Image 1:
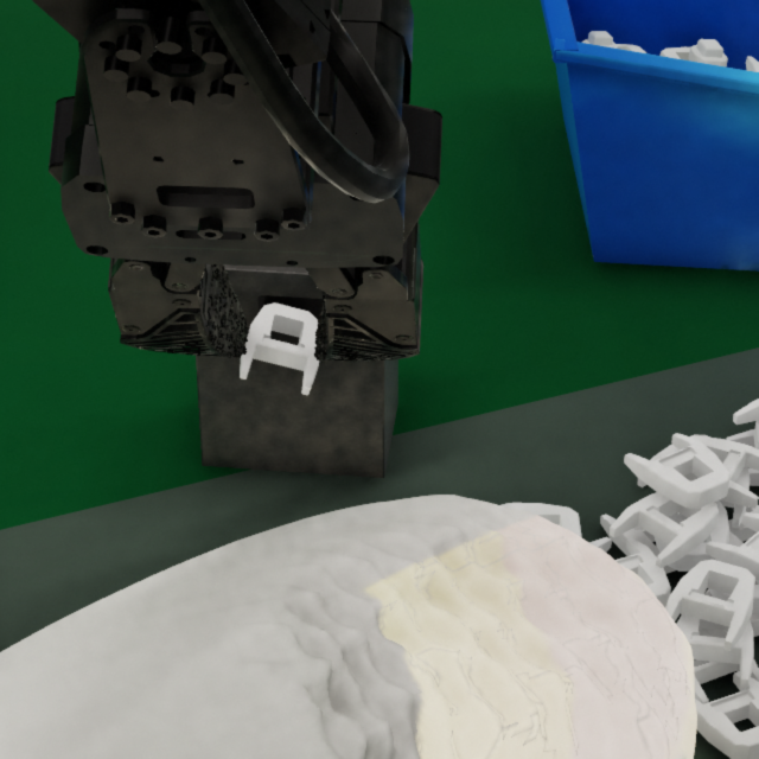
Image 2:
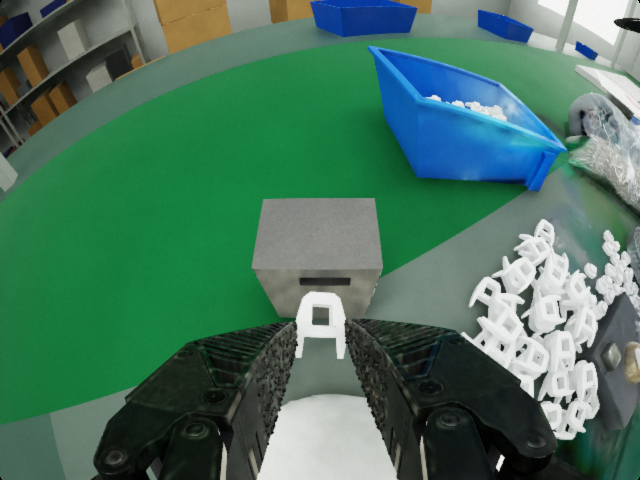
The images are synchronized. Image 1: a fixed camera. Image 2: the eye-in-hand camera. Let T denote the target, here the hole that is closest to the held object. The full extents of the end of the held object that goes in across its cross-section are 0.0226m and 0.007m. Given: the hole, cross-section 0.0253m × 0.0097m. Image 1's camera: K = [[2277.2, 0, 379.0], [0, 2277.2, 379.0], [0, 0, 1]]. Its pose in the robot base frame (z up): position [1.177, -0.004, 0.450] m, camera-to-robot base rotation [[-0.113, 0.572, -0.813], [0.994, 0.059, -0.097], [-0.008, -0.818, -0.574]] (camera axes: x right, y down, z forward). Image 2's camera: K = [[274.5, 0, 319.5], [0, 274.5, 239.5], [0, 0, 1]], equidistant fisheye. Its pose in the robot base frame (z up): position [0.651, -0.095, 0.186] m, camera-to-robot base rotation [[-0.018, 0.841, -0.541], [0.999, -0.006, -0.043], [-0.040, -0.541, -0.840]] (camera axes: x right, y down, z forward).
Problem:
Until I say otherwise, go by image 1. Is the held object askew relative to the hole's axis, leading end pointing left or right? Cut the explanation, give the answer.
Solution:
left
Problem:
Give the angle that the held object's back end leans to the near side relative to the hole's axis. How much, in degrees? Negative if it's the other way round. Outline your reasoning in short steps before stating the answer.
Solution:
Leading end at (289,313)
20 mm back along its center line: (280,357)
If it were straight, that would be at (280,350)
The difference has a component of 6.7 px to the far side
At about 2.73 px/mm, that's 6.7 / 2.73 = 2.5 mm
Its back end leans asin(2.5 / 20) = 7° that way, so its leading end points to the near side
Answer: -7
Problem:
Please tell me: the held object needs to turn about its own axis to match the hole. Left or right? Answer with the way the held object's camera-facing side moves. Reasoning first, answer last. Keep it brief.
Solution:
Across its leading end, its midline runs from (266,307) to (313,319)
Matched to the hole, that would run from (266,312) to (313,315)
So it's rolled about 15° right
Answer: left
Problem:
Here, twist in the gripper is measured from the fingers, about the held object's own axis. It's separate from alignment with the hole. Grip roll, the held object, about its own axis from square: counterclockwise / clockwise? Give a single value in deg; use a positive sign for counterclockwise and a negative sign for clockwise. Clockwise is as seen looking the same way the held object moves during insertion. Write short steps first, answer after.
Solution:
Across its leading end, its midline runs from (266,307) to (313,319)
Square in the fingers, that would run from (266,312) to (313,315)
So it's rolled about 14° clockwise
Answer: -14
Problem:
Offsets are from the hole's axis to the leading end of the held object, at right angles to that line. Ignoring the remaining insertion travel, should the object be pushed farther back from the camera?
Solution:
Yes.
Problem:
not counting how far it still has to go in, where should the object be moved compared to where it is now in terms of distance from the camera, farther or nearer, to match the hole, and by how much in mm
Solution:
farther, 3.4 mm
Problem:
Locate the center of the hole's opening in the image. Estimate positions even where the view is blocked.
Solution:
(298,310)
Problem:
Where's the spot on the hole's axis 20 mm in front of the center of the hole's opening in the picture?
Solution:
(289,346)
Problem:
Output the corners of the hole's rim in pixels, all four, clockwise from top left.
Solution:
(257,295), (339,299), (339,326), (258,321)
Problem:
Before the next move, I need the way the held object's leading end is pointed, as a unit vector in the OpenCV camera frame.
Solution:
[0.11, -0.67, 0.73]
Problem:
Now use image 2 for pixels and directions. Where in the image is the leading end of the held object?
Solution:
(321,293)
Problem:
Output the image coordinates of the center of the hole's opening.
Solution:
(324,281)
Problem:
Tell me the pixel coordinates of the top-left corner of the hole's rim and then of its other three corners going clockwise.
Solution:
(298,277), (351,277), (350,285), (300,285)
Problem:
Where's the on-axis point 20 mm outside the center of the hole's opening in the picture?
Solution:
(324,321)
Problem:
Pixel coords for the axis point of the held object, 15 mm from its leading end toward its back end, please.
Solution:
(320,325)
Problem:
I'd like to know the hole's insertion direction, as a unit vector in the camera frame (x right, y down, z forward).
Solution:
[0.02, -0.84, 0.54]
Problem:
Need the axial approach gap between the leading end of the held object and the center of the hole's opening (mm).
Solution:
7.8
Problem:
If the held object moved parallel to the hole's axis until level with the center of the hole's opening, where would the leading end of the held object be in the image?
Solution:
(321,278)
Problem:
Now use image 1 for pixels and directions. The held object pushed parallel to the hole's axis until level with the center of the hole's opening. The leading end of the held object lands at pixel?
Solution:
(293,300)
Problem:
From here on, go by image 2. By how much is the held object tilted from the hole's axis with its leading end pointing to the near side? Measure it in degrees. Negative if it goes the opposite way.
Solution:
7
